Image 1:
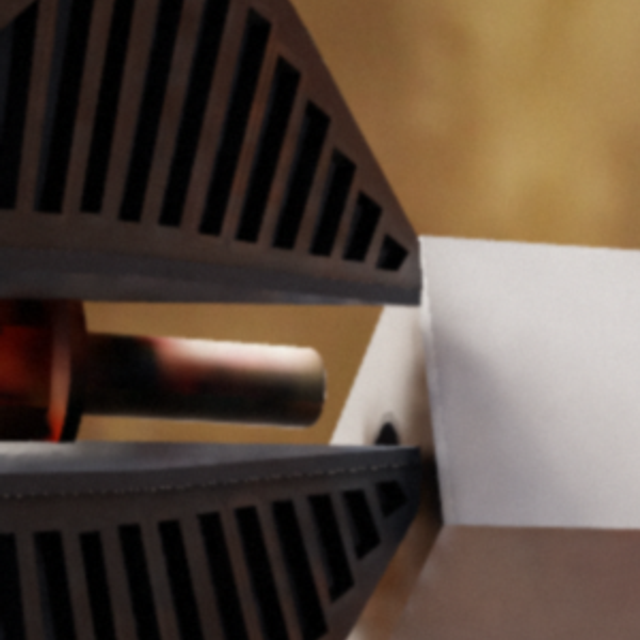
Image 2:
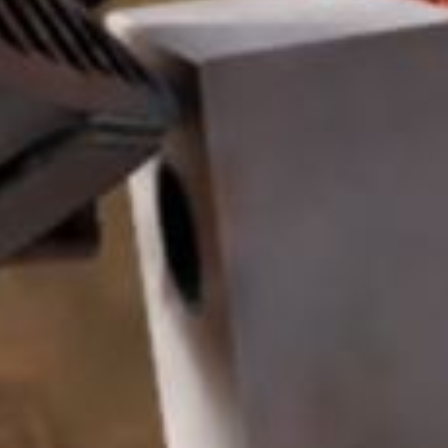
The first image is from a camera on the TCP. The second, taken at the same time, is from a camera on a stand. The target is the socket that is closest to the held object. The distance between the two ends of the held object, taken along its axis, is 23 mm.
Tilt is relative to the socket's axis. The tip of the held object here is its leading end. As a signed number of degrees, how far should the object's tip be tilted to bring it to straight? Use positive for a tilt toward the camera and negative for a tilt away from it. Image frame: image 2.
+6°

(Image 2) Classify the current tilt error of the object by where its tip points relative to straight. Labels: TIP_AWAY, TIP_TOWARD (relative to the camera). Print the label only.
TIP_AWAY

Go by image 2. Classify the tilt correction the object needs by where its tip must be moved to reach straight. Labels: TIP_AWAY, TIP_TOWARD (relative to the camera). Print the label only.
TIP_TOWARD

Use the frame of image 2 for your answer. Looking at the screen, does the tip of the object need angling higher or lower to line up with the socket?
Higher

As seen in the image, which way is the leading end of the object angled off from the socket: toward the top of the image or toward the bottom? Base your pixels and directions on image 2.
bottom

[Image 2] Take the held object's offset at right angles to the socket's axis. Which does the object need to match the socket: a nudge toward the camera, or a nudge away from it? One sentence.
It needs a nudge toward the camera.

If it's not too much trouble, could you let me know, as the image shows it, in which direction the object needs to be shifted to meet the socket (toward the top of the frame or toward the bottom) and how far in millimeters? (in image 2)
Toward the bottom of the frame, 2.0 mm
